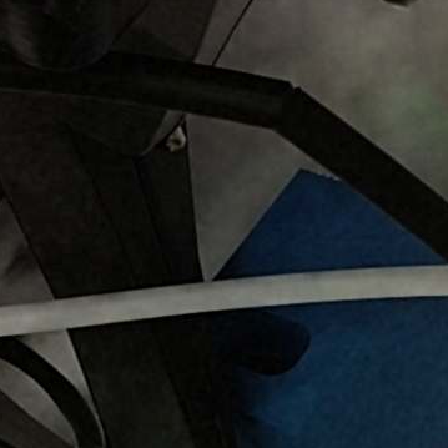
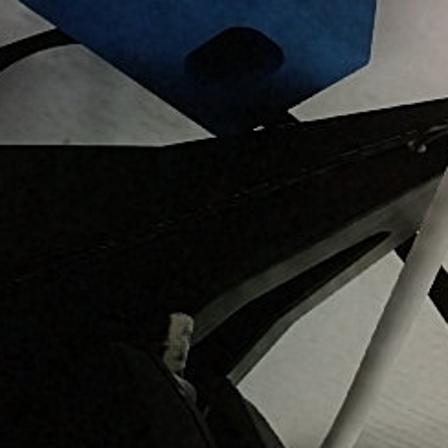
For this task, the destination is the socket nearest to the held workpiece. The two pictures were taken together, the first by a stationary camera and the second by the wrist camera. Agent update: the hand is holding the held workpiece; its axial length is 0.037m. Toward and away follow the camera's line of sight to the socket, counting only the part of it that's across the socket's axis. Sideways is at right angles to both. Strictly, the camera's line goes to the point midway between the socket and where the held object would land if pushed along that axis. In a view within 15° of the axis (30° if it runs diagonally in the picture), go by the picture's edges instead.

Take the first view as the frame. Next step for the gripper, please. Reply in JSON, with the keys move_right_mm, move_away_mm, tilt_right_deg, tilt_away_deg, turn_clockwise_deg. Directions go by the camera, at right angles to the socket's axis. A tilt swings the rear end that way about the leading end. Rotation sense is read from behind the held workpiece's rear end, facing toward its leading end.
{"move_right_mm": 1.4, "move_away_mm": -2.3, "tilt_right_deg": 0, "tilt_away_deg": 0, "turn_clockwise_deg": 0}
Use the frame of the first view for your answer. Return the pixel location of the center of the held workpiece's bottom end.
(153, 136)
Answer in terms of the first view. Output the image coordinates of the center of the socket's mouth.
(261, 342)
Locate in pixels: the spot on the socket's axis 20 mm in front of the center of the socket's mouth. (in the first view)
(207, 224)
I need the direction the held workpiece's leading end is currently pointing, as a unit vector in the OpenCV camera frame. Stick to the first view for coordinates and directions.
[0.26, 0.62, 0.74]
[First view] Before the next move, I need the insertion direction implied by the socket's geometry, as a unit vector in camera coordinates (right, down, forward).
[0.26, 0.62, 0.74]
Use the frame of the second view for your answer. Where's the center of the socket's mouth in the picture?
(233, 61)
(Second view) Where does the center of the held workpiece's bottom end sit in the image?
(161, 327)
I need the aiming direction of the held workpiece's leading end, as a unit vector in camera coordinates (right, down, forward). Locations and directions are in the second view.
[0.17, -0.80, 0.57]
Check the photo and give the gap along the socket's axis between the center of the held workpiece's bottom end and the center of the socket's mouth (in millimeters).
32.4
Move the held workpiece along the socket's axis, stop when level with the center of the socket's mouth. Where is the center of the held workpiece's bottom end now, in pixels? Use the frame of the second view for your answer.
(215, 70)
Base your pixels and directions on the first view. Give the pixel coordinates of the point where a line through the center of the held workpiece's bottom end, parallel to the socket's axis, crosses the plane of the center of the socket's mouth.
(244, 333)
